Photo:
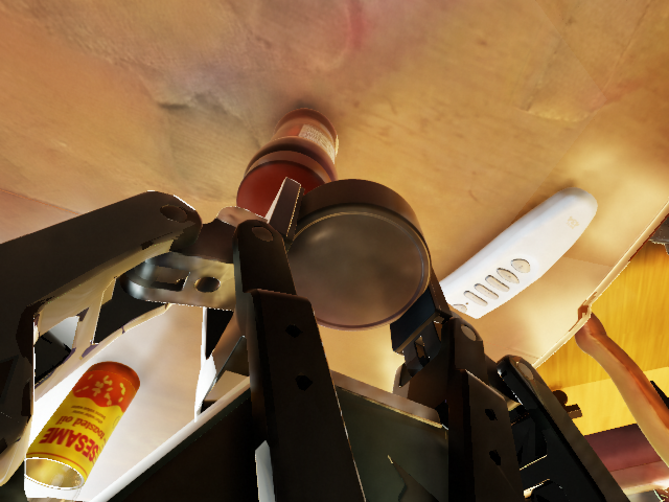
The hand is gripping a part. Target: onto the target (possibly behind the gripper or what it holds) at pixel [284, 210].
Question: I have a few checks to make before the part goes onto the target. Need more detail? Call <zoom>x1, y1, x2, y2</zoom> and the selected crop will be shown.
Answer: <zoom>180, 90, 510, 420</zoom>
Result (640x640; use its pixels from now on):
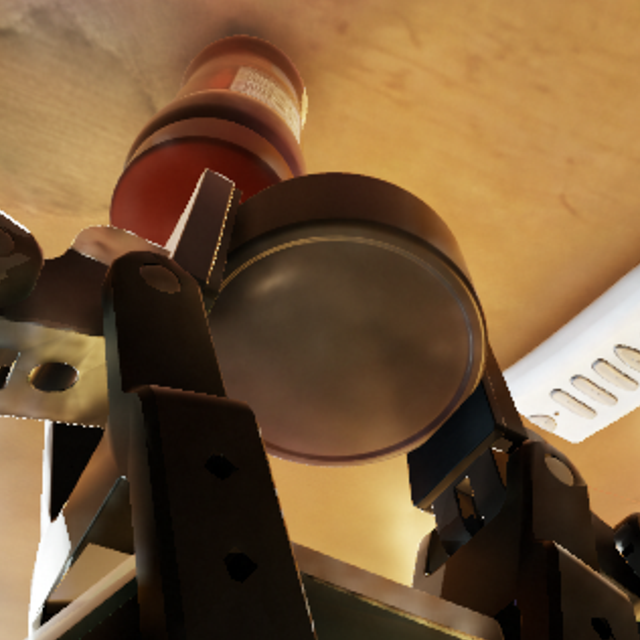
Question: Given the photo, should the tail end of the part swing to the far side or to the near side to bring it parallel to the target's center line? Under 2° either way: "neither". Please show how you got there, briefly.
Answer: If it were straight, the part would be seen about 32° from end-on
It's seen about 33° from end-on
Its tail end leans 33 - 32 = 1° to the far side, so its leading end points to the near side
Final answer: neither
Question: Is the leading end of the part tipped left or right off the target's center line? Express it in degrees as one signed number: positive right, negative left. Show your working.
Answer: Leading end at (331, 298)
10 mm back along its center line: (332, 329)
If it were straight, that would be at (334, 329)
The difference has a component of 1.1 px left
At about 5.75 px/mm, that's 1.1 / 5.75 = 0.2 mm
Its tail end leans asin(0.2 / 10) = 1° that way, so its leading end points right
Final answer: 1
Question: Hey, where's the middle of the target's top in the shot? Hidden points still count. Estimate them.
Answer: (203, 234)
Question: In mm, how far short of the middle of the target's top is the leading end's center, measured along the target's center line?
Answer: 22.5 mm
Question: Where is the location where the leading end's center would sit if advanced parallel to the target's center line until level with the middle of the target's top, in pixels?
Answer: (328, 243)
